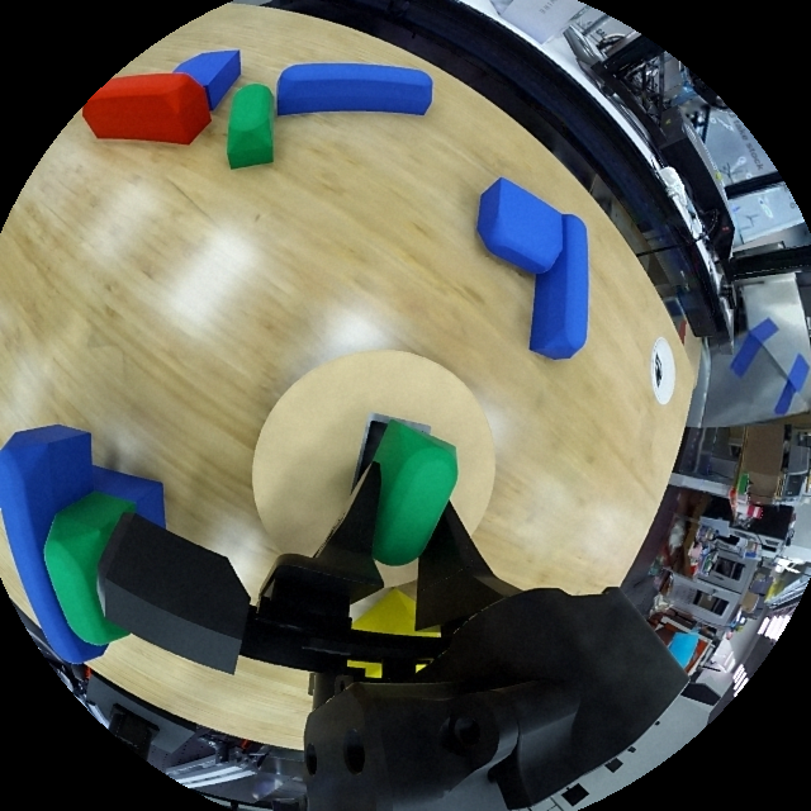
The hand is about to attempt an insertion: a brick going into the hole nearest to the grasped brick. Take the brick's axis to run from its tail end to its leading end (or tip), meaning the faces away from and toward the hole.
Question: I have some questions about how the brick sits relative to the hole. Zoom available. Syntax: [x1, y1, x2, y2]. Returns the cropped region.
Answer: [240, 330, 470, 560]
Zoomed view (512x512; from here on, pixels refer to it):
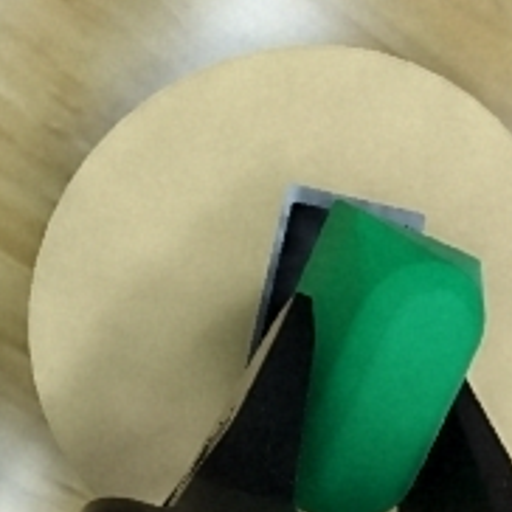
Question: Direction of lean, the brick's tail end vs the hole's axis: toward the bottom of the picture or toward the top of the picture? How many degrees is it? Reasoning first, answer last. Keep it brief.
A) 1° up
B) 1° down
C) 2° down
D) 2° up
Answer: Leading end at (341, 343)
30 mm back along its center line: (379, 391)
If it were straight, that would be at (383, 386)
The difference has a component of 4.3 px toward the bottom of the picture
At about 4.54 px/mm, that's 4.3 / 4.54 = 0.9 mm
Its tail end leans asin(0.9 / 30) = 2° that way, so its leading end points toward the top of the picture
Final answer: C
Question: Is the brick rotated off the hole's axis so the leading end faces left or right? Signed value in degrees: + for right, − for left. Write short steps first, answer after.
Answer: Leading end at (341, 343)
30 mm back along its center line: (379, 391)
If it were straight, that would be at (383, 386)
The difference has a component of 3.9 px left
At about 4.73 px/mm, that's 3.9 / 4.73 = 0.8 mm
Its tail end leans asin(0.8 / 30) = 2° that way, so its leading end points right
Final answer: 2
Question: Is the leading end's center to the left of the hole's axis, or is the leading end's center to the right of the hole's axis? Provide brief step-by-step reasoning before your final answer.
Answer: Leading end at (341, 343), hole at (326, 340)
Gap along the axis ≈ 8.3 mm
Pushed straight in, it lands at (331, 333)
Its miss has a component of 5.9 px right
Scale that way ≈ 3.83 px/mm
Offset = 5.9 / 3.83 = 1.5 mm
Final answer: Right
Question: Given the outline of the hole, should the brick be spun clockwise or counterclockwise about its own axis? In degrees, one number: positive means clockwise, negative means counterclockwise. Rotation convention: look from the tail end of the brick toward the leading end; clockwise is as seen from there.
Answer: -10
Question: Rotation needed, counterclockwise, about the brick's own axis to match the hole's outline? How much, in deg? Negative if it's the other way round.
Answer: 10
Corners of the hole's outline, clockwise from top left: (292, 200), (416, 228), (357, 461), (236, 448)
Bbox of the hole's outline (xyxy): [236, 200, 416, 461]
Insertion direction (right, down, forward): [-0.32, -0.06, 0.95]
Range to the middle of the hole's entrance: 17.2 cm
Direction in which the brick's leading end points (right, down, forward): [-0.29, -0.09, 0.95]
